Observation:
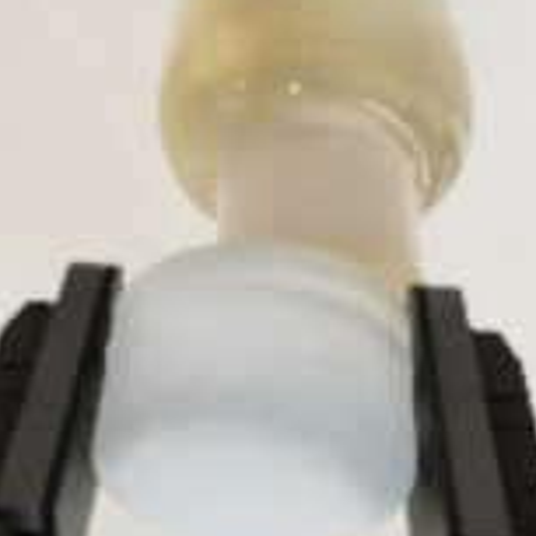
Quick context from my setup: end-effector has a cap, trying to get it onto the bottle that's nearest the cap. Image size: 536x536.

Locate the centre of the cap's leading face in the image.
(260,333)

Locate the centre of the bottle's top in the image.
(318,304)

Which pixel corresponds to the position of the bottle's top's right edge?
(428,305)

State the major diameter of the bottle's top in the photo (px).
218

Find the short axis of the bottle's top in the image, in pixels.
131

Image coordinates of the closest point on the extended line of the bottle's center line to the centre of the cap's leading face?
(320,399)

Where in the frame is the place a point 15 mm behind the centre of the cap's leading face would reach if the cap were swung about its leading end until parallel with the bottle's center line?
(257,440)

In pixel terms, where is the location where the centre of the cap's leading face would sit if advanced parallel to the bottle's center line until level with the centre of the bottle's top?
(264,237)

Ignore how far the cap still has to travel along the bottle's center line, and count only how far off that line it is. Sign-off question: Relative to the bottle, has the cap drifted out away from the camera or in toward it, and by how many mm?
In toward the camera, 16.7 mm

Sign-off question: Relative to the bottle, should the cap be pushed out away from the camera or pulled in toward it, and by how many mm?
Out away from the camera, 16.7 mm

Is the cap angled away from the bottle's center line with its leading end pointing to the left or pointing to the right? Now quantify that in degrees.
1 degree right

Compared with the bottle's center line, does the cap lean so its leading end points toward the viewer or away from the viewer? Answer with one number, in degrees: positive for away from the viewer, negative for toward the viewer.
0
